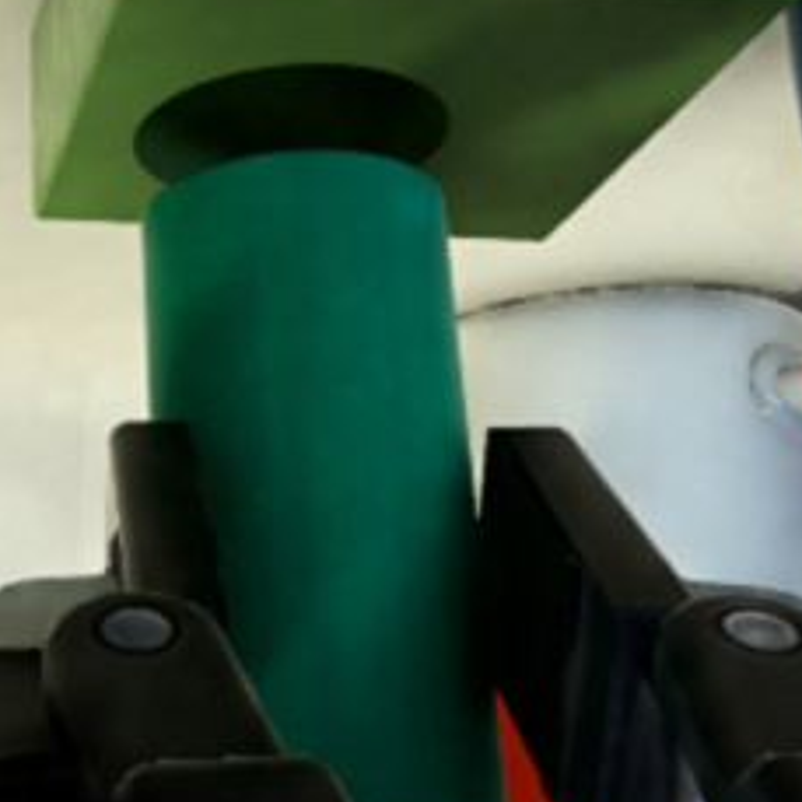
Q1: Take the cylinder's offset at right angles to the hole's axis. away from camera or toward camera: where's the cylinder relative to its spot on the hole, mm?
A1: away from camera, 5.1 mm

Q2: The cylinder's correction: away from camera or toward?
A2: Toward the camera.

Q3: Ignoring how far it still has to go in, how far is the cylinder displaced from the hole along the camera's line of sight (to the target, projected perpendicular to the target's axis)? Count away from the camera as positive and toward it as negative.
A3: +5.1 mm
